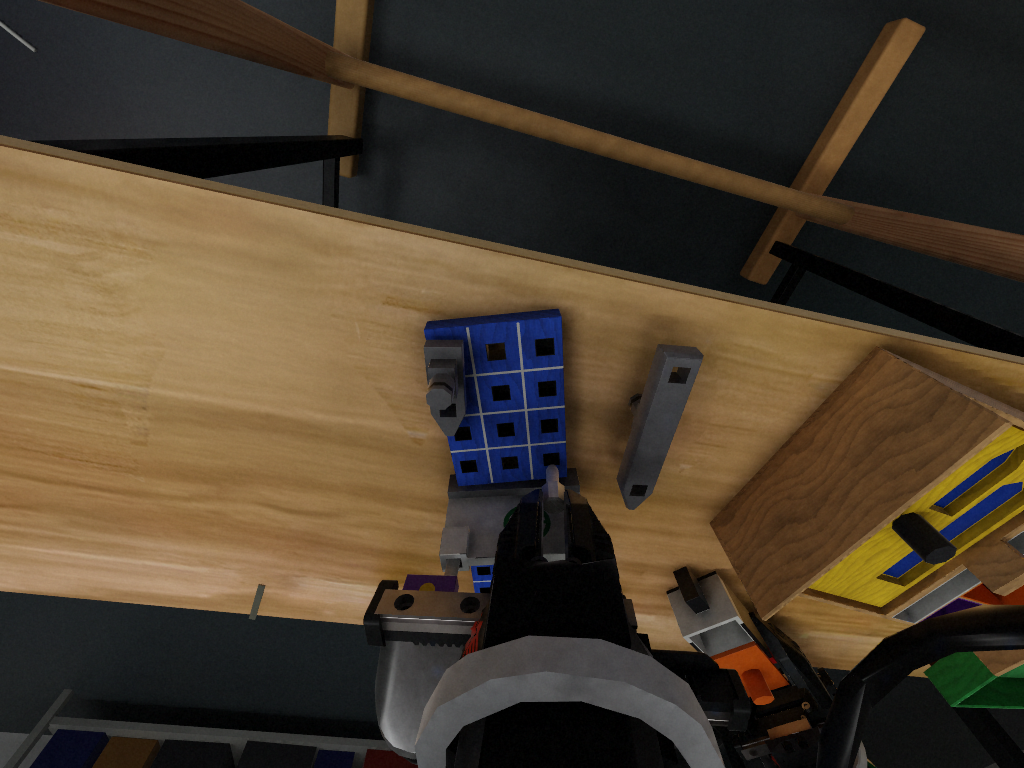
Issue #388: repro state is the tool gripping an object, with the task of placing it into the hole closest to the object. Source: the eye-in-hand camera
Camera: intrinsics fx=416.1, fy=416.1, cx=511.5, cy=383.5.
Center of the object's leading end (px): (552, 466)
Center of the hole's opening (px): (551, 459)
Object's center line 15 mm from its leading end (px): (553, 488)
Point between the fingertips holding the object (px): (553, 493)
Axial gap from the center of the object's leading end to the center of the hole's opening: 3.0 mm
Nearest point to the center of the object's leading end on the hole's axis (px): (552, 463)
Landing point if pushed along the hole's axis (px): (551, 462)

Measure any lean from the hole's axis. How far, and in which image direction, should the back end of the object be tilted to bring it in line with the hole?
4° to the right

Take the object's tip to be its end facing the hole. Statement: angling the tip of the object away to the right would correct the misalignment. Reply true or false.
false

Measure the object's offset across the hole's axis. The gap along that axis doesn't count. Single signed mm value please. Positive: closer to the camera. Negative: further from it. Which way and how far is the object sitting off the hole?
-2.5

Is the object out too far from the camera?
Yes

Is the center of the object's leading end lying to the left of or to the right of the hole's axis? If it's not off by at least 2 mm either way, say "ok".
ok

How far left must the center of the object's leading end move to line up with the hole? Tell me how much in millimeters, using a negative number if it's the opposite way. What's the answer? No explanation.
-0.3

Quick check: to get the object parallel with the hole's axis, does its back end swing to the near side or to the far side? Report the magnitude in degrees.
0°
